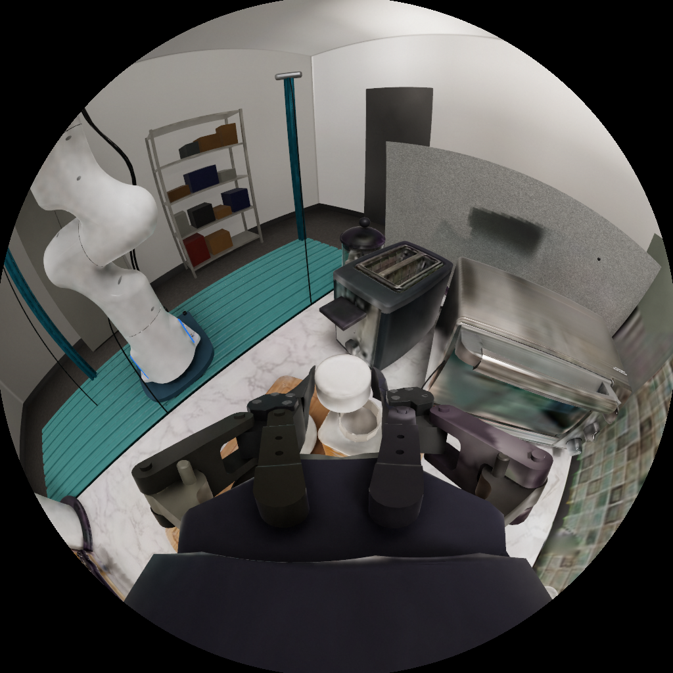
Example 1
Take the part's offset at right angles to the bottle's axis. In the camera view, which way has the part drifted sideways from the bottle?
To the left
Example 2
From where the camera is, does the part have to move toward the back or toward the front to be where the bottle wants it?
front
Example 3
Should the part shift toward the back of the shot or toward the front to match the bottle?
Toward the front
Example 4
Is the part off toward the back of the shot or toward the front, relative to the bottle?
Toward the back
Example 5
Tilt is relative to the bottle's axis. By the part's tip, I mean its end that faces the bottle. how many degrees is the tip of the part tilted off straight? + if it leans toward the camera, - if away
+7°
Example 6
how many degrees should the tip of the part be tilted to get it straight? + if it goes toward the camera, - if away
-7°
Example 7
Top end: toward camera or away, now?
away
